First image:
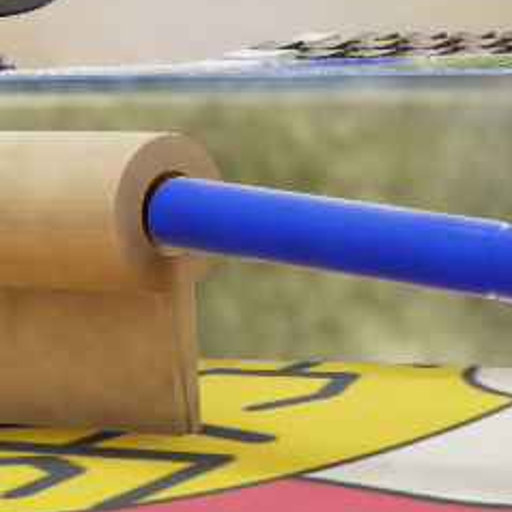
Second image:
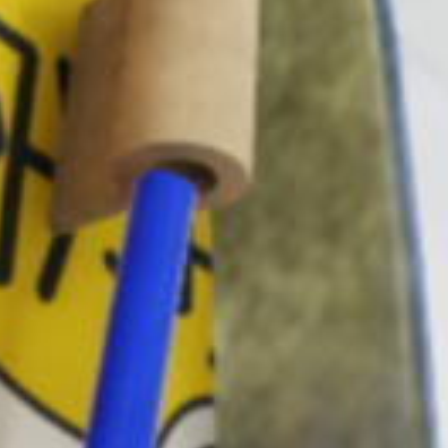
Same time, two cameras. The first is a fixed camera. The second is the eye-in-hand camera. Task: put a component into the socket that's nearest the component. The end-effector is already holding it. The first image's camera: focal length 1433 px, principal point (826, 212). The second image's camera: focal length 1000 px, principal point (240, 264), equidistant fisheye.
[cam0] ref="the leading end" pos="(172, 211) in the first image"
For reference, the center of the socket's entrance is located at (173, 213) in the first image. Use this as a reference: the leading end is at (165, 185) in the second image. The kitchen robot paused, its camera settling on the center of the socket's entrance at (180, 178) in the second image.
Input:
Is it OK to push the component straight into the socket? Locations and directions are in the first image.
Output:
Not yet. Swing the component's back end 6° toward the top of the picture, pivoting on its leading end. Shift the component 0.28 cm further from the camera. Then guide it straight in.
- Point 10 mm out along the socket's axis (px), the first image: (264, 215)
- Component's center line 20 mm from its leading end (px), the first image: (362, 240)
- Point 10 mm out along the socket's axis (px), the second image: (174, 262)
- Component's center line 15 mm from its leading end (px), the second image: (141, 320)
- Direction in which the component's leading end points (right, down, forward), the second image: [0.13, -0.91, 0.39]
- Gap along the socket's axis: 0.23 cm
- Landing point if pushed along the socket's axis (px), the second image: (167, 166)
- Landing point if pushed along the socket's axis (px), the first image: (151, 211)

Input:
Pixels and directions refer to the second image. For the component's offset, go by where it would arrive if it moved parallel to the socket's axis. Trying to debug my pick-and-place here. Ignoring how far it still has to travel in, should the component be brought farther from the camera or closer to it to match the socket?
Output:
Farther

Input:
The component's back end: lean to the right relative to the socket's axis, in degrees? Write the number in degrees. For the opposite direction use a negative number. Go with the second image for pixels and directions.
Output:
-5
